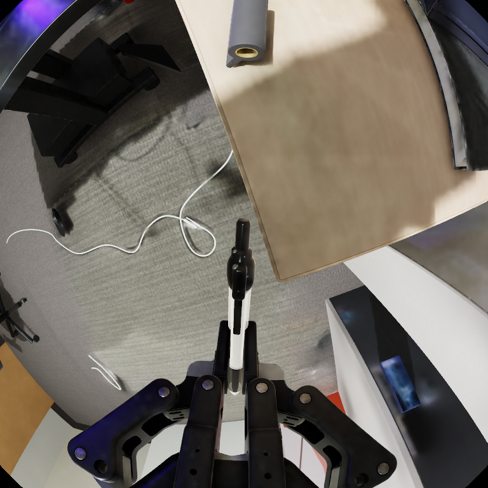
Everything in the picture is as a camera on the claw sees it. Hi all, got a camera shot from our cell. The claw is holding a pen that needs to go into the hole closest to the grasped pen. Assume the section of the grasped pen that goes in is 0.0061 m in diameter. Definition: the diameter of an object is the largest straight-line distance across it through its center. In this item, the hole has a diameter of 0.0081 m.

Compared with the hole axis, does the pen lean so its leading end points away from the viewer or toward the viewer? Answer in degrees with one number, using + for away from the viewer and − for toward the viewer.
-8

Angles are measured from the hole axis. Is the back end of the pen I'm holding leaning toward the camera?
No.

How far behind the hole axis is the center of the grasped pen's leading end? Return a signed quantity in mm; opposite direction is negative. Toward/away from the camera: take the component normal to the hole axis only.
1.0

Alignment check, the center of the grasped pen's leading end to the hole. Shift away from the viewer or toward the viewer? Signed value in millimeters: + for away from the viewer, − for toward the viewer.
-1.0

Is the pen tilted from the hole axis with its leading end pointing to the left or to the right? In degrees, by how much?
left, 1 degree
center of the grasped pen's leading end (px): [243, 219]
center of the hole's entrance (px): [246, 52]
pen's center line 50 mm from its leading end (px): [238, 311]
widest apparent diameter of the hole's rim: 20 px
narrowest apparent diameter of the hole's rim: 9 px
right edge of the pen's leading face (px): [251, 219]
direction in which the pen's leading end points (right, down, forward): [0.05, -0.90, -0.43]
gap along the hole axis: 71.4 mm
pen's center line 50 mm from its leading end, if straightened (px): [237, 319]
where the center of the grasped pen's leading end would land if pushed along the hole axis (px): [254, 54]
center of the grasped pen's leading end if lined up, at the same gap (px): [235, 219]
